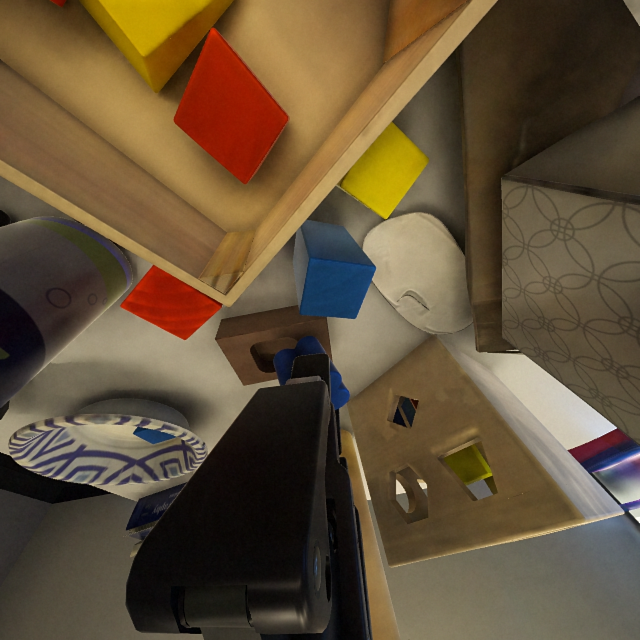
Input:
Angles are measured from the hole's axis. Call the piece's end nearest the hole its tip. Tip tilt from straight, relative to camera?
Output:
12° away from the camera.
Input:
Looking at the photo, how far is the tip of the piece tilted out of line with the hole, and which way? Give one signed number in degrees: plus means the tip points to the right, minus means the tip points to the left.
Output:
-13°
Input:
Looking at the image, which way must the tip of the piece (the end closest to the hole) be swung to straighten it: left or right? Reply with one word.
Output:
right
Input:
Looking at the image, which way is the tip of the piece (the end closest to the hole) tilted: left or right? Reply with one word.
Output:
left
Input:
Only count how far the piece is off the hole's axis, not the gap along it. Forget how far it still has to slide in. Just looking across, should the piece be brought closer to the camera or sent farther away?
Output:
farther away
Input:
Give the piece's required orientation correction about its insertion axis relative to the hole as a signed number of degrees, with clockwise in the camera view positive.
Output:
12°
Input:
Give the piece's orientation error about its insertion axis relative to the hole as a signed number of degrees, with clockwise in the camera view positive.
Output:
-12°
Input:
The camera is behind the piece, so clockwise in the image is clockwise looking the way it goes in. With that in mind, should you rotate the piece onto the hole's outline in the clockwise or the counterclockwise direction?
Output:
Rotate it in the clockwise direction.
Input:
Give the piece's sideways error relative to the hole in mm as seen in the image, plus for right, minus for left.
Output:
+18 mm
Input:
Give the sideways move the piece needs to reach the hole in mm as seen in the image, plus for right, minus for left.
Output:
-18 mm
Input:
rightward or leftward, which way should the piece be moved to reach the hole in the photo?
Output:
leftward
